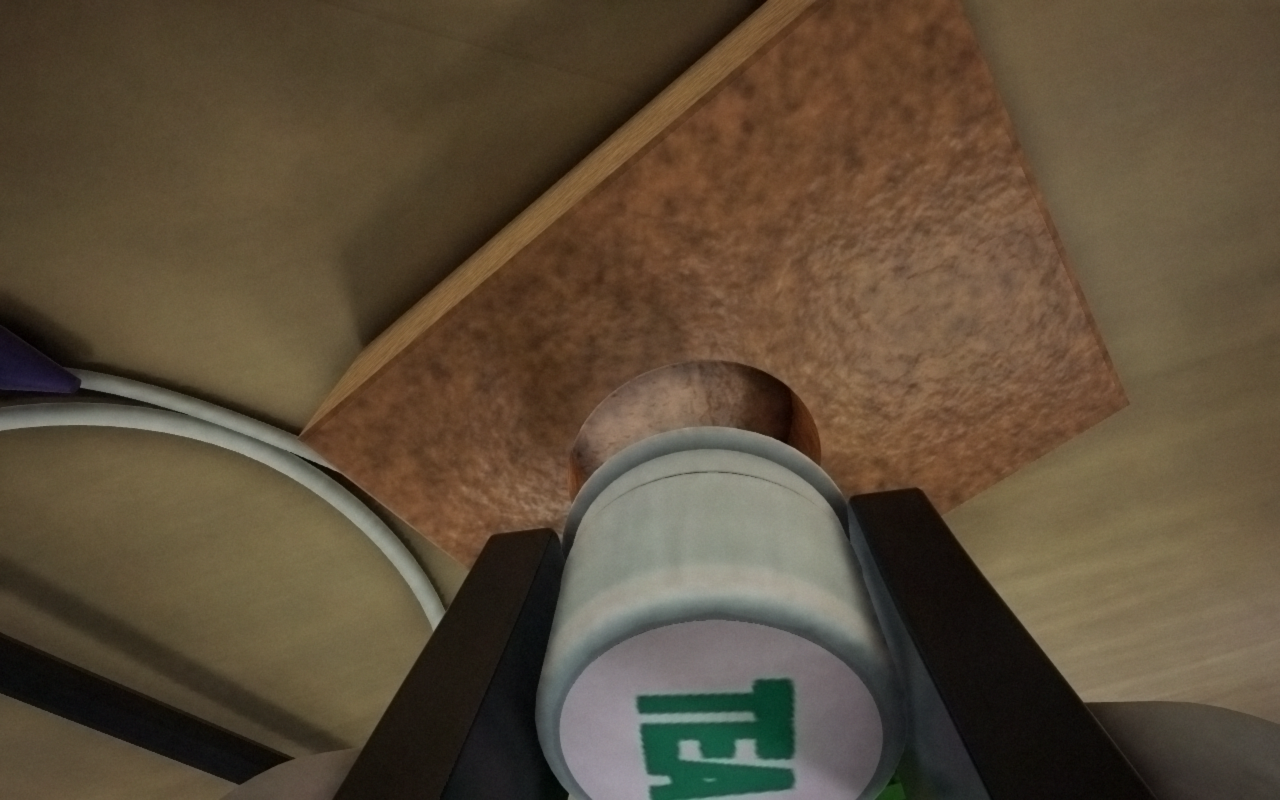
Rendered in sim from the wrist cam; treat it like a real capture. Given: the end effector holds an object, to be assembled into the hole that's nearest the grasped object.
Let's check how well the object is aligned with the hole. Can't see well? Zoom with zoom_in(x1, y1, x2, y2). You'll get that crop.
zoom_in(270, 40, 1030, 800)
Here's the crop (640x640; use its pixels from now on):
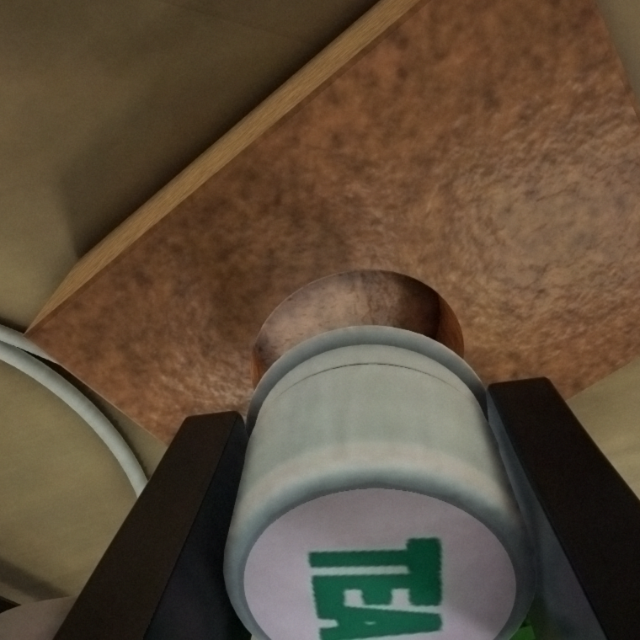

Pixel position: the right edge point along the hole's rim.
(463,338)

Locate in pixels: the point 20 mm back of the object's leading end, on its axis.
(375,560)

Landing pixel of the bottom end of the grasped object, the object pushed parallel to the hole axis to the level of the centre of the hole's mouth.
(343,341)

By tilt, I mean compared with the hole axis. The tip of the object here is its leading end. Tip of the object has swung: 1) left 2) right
2

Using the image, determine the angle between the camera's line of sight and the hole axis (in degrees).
37 deg

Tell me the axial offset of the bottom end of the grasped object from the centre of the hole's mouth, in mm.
23.3 mm

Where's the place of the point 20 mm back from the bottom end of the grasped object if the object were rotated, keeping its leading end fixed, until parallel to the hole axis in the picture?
(404,572)

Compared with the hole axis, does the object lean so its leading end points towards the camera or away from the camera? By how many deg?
Away, 7 deg

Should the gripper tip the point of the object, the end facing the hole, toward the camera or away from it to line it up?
Toward the camera

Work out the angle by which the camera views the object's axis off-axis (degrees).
37 deg

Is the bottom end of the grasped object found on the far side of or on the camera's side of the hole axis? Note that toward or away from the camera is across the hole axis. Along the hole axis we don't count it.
Camera's side

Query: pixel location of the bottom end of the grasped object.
(368,434)

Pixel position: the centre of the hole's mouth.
(358,367)

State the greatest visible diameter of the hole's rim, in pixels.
216 px

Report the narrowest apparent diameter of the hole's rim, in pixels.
175 px
